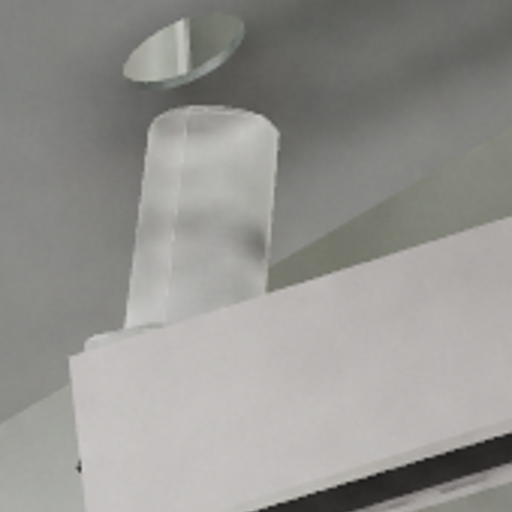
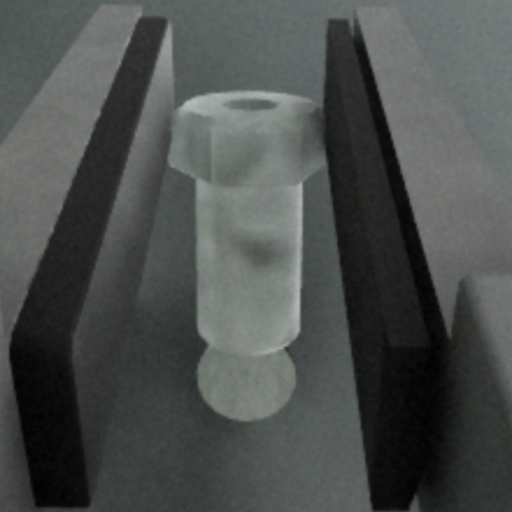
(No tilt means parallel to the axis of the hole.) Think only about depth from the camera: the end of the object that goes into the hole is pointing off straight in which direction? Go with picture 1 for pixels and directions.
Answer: Toward the camera
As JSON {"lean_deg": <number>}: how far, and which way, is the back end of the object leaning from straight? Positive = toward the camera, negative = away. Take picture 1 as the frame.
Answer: {"lean_deg": -4}
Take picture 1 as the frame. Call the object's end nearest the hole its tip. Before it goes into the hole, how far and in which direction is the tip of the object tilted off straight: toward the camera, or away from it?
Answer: 4° toward the camera
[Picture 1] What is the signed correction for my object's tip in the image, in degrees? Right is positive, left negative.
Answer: -29°
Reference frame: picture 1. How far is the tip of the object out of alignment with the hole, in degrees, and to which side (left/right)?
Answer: 29 degrees, right
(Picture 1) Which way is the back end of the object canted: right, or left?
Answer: It's canted left.
